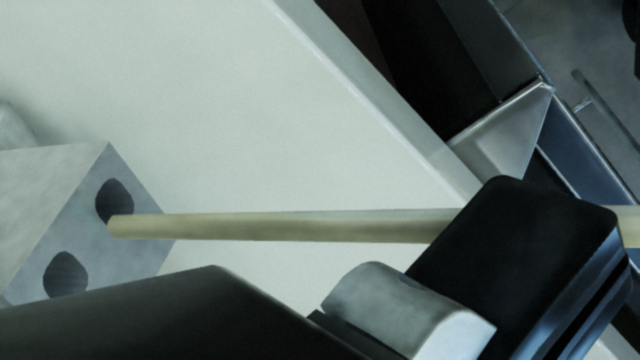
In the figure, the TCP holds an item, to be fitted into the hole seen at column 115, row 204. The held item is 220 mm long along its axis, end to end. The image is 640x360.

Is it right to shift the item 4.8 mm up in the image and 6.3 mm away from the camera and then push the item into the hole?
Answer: Yes. It's already straight, so go ahead.
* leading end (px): (115, 226)
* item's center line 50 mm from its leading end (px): (323, 227)
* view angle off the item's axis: 45 degrees
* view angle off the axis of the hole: 45 degrees
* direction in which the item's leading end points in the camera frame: [-0.87, 0.03, 0.49]
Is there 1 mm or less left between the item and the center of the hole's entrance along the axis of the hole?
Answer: no
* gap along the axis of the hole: 6.4 mm
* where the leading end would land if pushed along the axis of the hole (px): (93, 227)
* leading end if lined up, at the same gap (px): (136, 203)
